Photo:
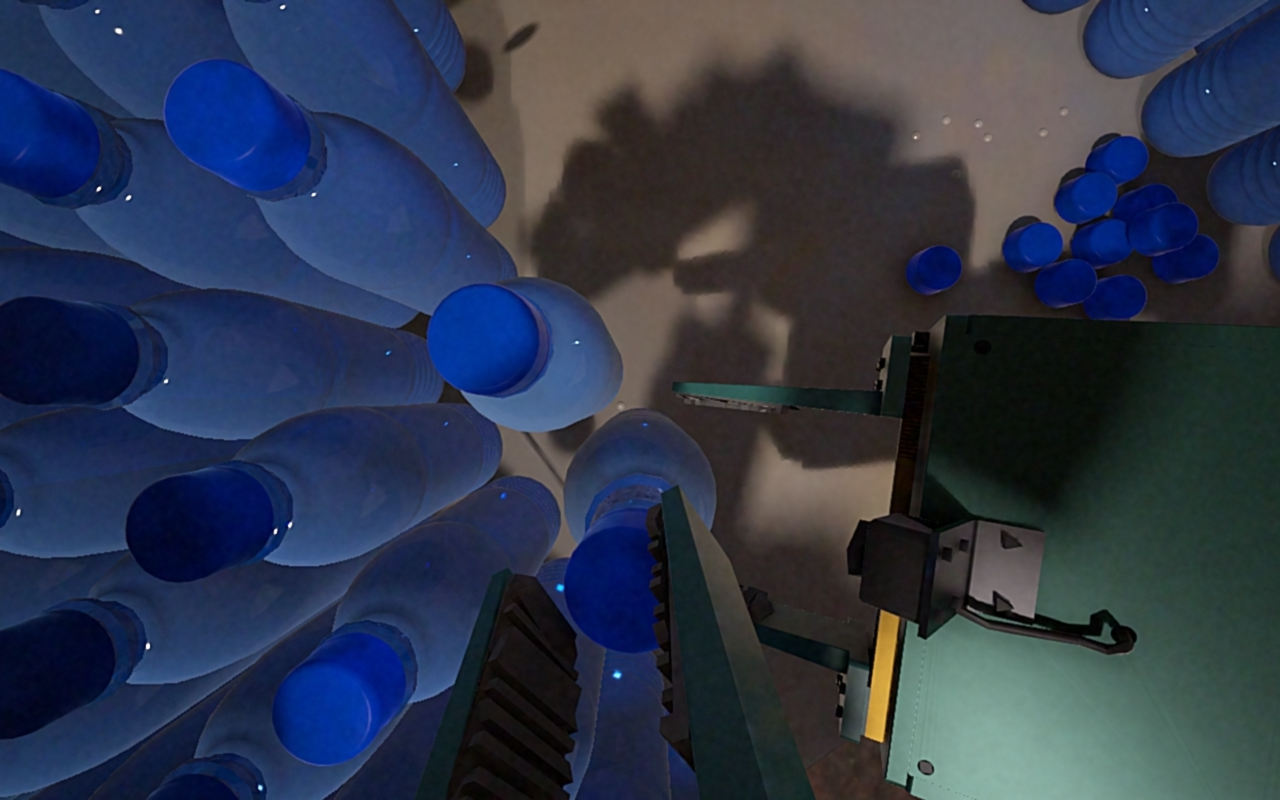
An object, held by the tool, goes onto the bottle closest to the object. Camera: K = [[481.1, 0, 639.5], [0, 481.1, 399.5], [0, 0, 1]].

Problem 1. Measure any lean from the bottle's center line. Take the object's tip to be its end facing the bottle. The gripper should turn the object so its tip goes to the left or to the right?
So the tip goes to the left.
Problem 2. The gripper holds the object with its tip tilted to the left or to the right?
The tip is tilted to the right.
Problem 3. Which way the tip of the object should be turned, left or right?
It should be turned to the left.
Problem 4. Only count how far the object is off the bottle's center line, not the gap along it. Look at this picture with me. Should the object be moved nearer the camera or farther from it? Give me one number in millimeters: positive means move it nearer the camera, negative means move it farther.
+2.9 mm
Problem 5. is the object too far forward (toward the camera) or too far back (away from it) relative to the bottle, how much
too far back, 2.9 mm
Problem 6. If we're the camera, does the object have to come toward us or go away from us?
toward us
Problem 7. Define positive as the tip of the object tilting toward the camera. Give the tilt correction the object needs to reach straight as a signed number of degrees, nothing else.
-5
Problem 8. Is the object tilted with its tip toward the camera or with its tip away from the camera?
It's tilted 5° with its tip toward the camera.
